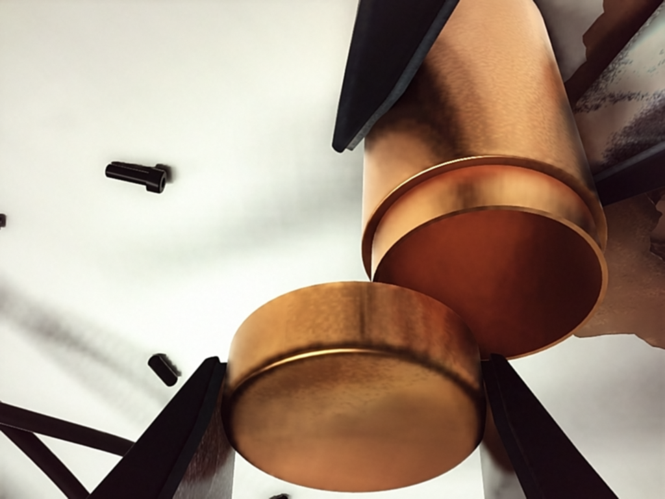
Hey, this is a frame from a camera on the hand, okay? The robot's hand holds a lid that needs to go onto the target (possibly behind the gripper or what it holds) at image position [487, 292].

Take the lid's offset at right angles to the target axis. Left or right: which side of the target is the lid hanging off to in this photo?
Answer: left
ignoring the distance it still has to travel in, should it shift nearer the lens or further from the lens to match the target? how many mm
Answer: nearer the lens, 6.5 mm
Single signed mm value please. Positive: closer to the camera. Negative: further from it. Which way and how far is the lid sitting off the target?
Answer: -6.5
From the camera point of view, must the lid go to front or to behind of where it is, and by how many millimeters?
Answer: To front, 6.5 mm
